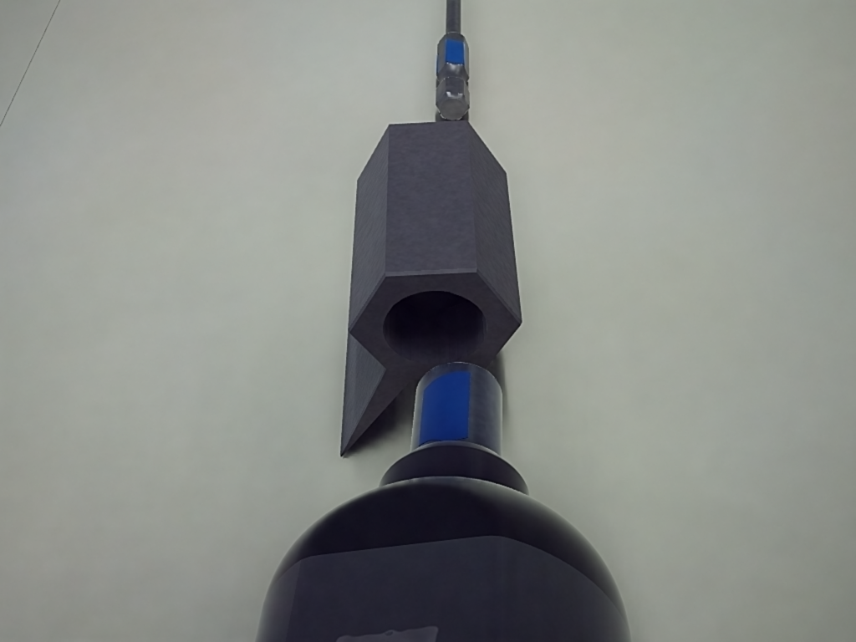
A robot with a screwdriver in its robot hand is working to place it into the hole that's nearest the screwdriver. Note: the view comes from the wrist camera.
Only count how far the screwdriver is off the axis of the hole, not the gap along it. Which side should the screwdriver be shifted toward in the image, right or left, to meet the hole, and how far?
Left, 2.8 mm
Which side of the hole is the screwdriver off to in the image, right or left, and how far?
Right, 2.8 mm
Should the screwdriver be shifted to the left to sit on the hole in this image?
Yes
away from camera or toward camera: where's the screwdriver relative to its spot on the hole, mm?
toward camera, 6.0 mm
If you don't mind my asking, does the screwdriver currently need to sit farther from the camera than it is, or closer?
farther
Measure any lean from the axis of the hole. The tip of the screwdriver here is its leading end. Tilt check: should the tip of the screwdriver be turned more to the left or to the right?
left
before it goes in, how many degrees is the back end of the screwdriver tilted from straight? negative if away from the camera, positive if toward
+6.6°
